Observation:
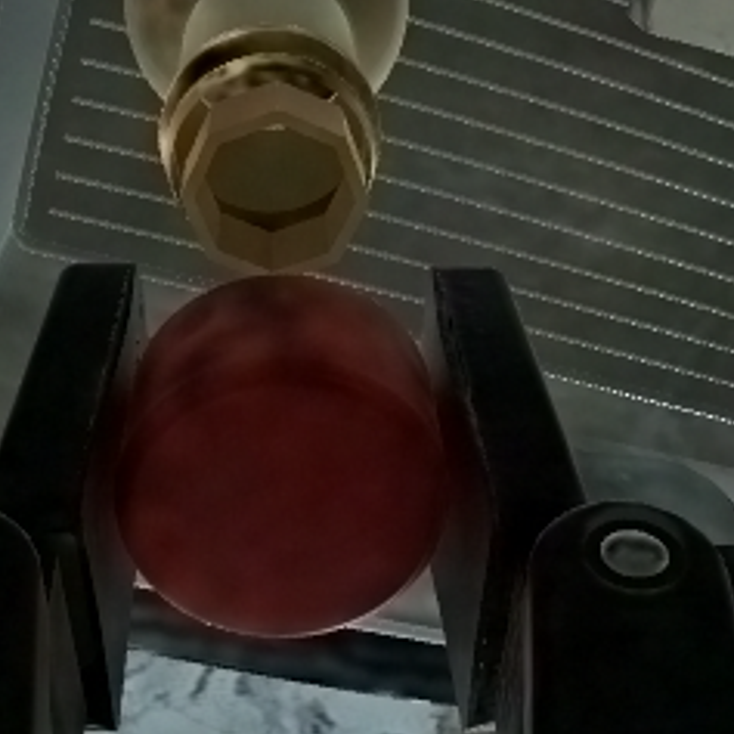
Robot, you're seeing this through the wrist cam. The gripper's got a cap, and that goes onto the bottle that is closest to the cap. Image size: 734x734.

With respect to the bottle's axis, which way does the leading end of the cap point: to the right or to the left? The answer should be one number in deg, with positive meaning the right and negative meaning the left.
0

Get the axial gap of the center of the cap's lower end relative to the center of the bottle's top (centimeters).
3.5

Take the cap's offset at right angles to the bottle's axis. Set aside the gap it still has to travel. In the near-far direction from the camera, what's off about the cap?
It's too far from the camera.

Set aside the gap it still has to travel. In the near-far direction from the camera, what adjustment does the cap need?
Move it nearer the camera.

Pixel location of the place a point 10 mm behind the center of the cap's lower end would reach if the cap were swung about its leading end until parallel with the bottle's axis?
(284, 485)

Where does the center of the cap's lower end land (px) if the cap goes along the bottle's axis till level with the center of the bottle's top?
(277, 231)

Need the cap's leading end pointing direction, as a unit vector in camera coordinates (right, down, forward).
[-0.06, -0.54, 0.84]

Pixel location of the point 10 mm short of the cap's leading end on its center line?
(284, 485)

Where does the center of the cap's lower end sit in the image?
(282, 411)

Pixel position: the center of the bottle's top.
(274, 199)

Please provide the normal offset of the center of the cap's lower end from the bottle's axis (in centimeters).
0.4
